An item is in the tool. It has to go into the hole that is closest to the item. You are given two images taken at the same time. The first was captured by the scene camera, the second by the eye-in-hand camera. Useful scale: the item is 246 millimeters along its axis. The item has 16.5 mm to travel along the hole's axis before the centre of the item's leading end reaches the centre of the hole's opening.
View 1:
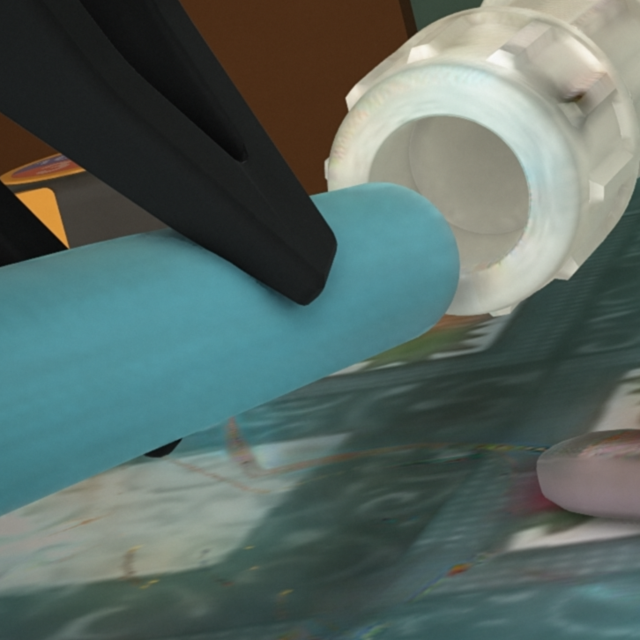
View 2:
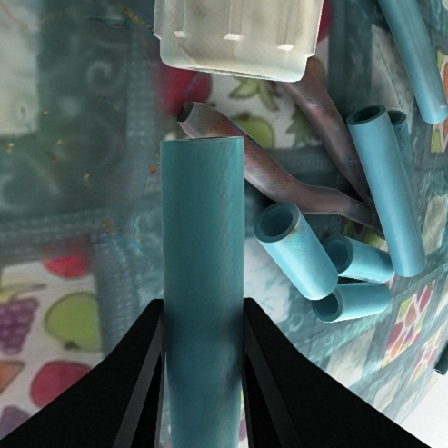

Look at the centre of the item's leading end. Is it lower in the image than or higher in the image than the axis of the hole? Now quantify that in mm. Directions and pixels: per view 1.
lower, 4.4 mm
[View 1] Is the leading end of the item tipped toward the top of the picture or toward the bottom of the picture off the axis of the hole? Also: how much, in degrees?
down, 11 degrees
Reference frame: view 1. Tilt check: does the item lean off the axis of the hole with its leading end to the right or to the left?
right
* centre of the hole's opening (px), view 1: (447, 195)
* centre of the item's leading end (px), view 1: (383, 262)
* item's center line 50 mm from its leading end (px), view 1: (220, 317)
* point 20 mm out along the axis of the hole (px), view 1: (397, 241)
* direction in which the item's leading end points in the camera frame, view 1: [0.35, -0.13, 0.93]
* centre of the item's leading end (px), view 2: (201, 136)
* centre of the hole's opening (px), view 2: (231, 72)
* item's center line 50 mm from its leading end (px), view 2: (203, 323)
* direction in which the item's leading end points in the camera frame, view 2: [-0.01, -1.00, -0.08]
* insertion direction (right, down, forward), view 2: [0.11, -0.97, -0.23]
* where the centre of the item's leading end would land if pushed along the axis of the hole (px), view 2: (209, 70)
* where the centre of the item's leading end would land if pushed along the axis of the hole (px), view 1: (424, 224)
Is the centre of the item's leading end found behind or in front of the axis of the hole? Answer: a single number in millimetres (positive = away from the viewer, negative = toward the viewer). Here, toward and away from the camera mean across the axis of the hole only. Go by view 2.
0.1
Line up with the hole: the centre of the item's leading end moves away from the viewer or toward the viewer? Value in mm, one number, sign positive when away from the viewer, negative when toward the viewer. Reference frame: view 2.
-0.1
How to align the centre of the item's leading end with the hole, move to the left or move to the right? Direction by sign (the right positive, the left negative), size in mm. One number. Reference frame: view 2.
5.4
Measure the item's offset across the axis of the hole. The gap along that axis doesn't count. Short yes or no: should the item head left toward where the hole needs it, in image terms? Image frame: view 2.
No
